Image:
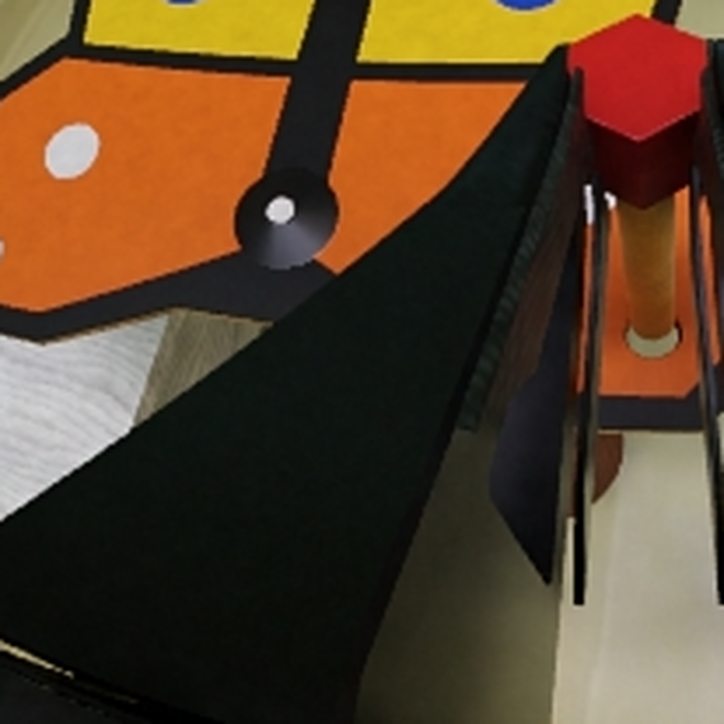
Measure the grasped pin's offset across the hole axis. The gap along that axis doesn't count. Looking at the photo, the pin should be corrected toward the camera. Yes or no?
Yes
